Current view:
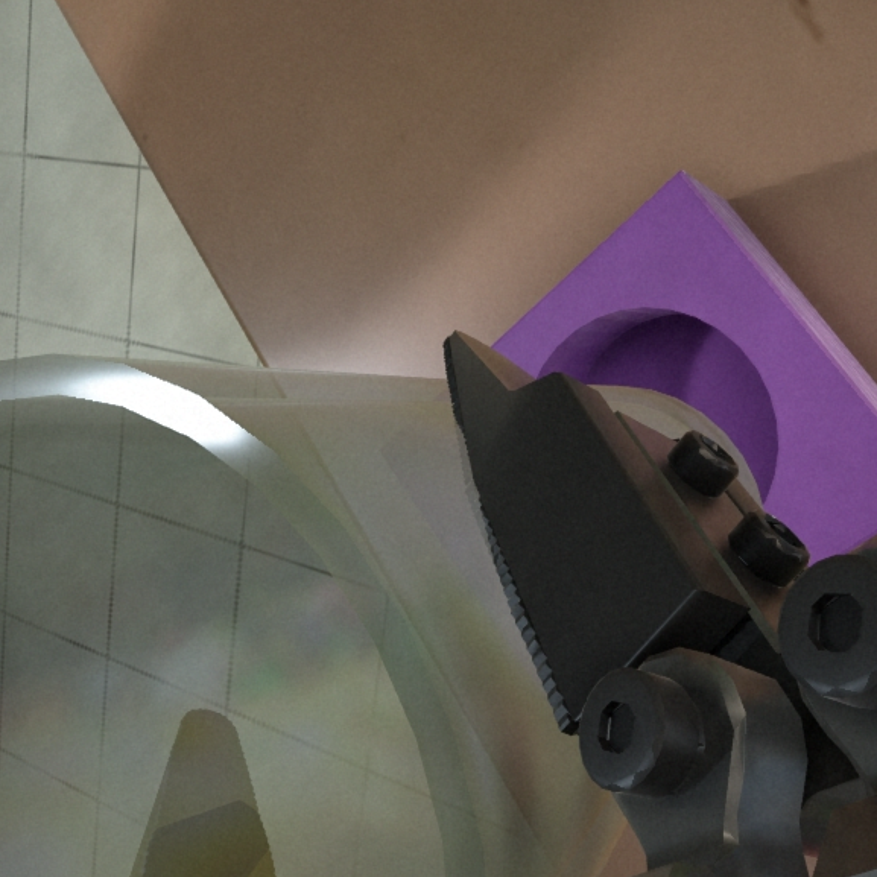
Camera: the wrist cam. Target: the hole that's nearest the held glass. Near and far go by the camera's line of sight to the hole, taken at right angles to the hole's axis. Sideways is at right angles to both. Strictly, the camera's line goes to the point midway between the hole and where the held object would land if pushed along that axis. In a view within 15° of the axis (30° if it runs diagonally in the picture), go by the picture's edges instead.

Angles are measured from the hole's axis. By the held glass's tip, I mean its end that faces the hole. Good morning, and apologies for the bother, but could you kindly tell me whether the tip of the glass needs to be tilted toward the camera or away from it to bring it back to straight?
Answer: Toward
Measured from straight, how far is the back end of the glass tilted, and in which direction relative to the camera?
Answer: 2°, toward the camera
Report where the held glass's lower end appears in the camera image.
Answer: [620, 529]
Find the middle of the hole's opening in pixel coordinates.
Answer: [642, 441]
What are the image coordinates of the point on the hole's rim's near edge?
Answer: [766, 387]
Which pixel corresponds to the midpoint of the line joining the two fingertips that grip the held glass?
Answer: [324, 536]
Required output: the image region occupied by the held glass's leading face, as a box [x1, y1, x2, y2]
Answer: [492, 386, 766, 668]
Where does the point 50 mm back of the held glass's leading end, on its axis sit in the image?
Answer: [525, 580]
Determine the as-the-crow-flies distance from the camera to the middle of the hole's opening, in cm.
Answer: 22.3 cm
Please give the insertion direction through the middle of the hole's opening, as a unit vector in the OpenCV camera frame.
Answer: [0.43, -0.09, 0.90]
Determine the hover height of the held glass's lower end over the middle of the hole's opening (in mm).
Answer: 33.7 mm
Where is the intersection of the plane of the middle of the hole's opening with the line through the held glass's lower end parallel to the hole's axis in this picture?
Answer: [664, 505]
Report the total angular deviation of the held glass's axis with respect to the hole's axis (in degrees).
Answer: 2 degrees
